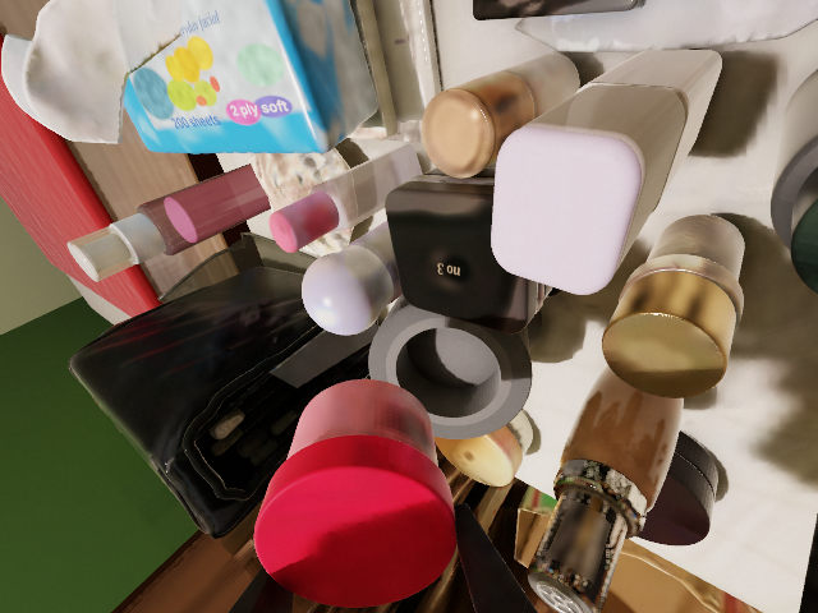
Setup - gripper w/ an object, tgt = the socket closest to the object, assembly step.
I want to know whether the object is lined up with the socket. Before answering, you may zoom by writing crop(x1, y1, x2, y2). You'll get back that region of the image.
crop(140, 130, 550, 540)
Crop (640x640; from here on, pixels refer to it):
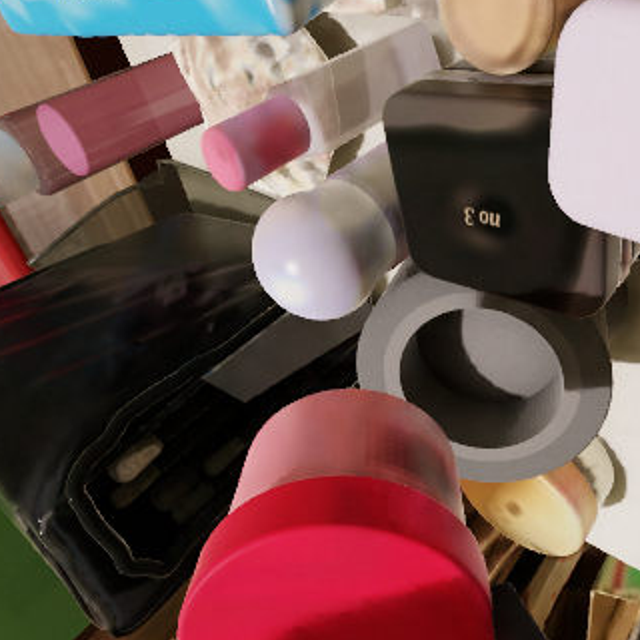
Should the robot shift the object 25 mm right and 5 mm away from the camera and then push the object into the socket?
Not yet. Tilt the object's rear end 14° left and 5° away from the camera, pivoting on its leading end. Then make that move, and slide it straight in.
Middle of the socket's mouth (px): (479, 381)
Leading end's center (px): (352, 474)
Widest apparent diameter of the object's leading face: 209 px
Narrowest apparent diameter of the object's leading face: 166 px
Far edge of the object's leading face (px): (332, 550)
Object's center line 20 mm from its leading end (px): (347, 540)
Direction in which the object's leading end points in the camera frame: [-0.05, -0.39, 0.92]
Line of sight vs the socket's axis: 34°
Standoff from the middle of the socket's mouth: 61 mm
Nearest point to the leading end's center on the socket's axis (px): (446, 523)
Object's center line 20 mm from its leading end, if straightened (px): (323, 539)
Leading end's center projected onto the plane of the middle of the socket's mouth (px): (410, 345)
